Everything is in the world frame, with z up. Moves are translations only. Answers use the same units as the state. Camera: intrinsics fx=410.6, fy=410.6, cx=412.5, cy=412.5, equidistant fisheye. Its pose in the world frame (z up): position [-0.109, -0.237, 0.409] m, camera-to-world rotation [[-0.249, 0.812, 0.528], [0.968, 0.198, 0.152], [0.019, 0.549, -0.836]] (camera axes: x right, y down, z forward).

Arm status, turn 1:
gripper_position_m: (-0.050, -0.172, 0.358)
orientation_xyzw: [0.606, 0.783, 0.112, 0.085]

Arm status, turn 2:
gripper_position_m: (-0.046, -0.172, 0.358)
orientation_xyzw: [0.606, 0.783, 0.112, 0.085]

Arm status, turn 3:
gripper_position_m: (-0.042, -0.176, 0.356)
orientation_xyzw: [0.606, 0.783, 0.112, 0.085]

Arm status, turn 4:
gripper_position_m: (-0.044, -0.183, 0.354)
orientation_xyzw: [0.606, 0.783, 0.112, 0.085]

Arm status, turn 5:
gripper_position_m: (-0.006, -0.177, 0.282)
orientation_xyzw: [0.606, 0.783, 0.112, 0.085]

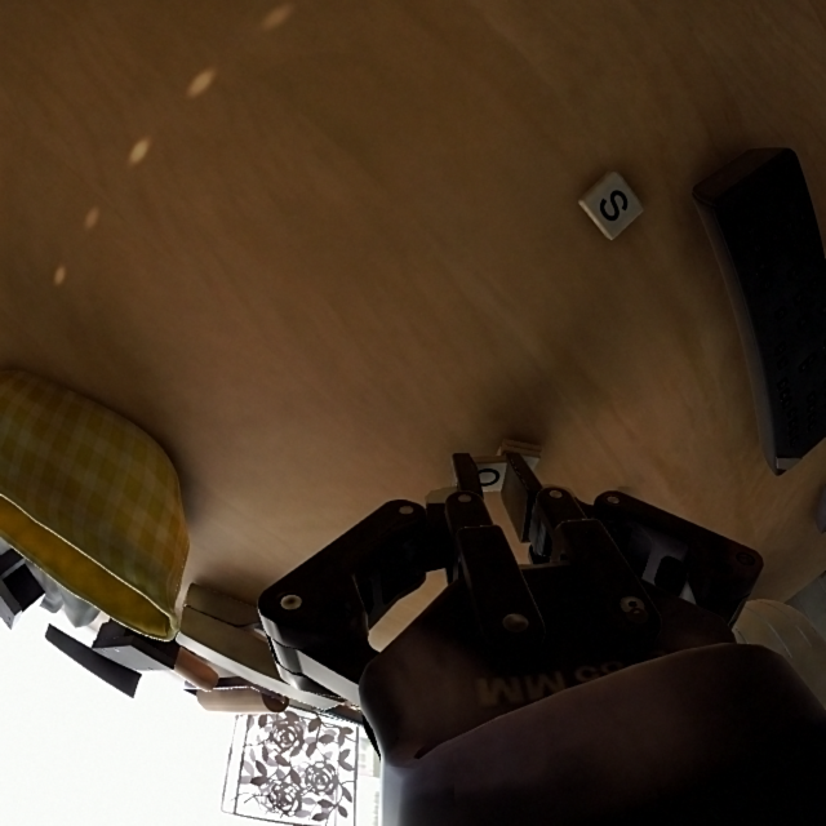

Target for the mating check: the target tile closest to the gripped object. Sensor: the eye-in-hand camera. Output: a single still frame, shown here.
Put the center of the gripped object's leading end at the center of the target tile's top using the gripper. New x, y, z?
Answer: (-0.007, -0.163, 0.279)

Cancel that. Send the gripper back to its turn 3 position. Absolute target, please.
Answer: (-0.042, -0.176, 0.356)
